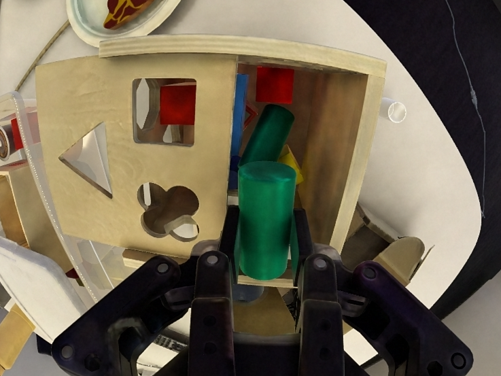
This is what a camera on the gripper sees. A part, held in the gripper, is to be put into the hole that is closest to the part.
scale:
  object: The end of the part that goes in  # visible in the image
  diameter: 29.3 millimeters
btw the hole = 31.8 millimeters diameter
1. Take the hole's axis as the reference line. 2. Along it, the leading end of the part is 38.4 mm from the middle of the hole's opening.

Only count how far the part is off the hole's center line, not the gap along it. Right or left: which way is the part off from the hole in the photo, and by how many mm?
Right, 11.4 mm

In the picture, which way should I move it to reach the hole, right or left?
left

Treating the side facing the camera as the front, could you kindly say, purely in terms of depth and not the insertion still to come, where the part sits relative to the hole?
In front of it

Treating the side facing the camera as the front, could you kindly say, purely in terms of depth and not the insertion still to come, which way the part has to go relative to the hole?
Toward the back

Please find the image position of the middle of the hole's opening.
(243, 285)

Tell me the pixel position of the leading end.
(263, 264)

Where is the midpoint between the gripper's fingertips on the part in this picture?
(266, 219)

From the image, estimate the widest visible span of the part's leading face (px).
47 px

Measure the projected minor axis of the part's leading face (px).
32 px

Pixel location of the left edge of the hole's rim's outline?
(221, 282)

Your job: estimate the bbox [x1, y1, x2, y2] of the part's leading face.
[239, 249, 286, 281]

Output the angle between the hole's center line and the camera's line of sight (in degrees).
42.6 degrees

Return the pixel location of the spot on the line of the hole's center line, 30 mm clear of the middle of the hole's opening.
(245, 255)

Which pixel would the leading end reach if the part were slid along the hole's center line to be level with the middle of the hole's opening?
(256, 303)
